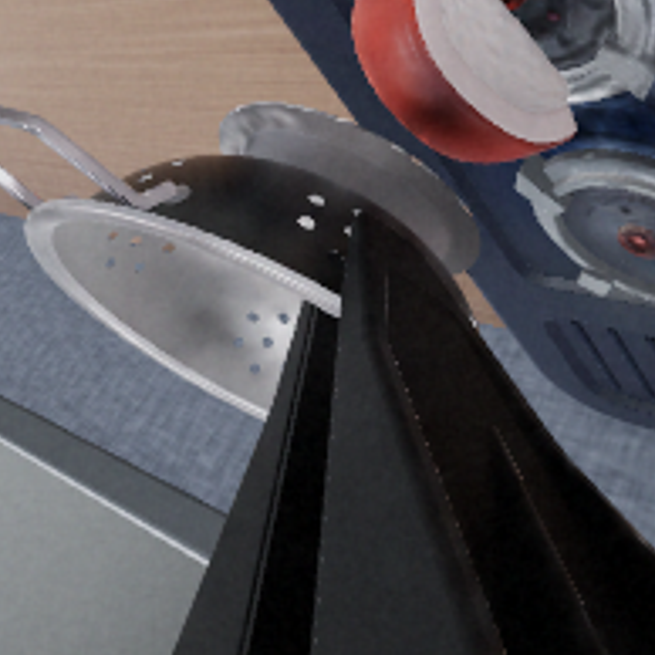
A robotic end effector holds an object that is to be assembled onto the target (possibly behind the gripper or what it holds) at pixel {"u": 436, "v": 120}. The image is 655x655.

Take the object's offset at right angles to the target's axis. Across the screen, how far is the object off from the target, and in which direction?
8.2 mm to the left
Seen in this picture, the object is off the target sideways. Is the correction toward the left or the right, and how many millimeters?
Toward the right, 8.2 mm
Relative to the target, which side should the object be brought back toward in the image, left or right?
Right
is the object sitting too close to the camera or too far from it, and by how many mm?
too far from the camera, 2.4 mm
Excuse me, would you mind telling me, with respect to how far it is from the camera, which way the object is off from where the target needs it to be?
Too far from the camera
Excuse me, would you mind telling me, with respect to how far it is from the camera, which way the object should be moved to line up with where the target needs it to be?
Nearer the camera
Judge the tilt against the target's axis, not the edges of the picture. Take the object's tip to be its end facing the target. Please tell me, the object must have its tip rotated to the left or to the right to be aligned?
To the right.
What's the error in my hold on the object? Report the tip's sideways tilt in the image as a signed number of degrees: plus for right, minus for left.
-4°
